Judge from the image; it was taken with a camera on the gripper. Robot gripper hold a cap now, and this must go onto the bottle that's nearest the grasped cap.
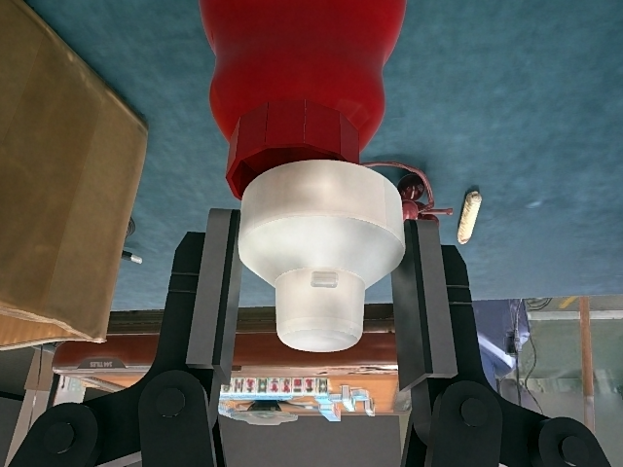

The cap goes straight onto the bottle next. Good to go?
No. Move the cap 7.5 mm left and 2.1 mm toward the camera. Then push it straight on.

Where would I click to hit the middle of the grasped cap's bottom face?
(321, 207)

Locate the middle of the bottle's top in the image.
(293, 185)

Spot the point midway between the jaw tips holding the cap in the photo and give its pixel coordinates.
(320, 249)

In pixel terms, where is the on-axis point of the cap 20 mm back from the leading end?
(320, 277)

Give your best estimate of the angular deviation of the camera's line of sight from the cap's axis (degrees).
58

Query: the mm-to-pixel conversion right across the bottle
3.8

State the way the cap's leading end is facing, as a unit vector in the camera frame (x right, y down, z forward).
[0.02, -0.88, 0.47]

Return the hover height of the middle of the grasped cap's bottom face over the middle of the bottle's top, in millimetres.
5.2

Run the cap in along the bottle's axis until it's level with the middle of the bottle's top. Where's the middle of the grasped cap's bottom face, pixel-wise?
(321, 190)

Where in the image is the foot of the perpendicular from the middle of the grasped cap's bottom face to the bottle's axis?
(292, 202)

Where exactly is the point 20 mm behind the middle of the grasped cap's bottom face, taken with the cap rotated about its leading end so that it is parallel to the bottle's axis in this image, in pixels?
(320, 277)
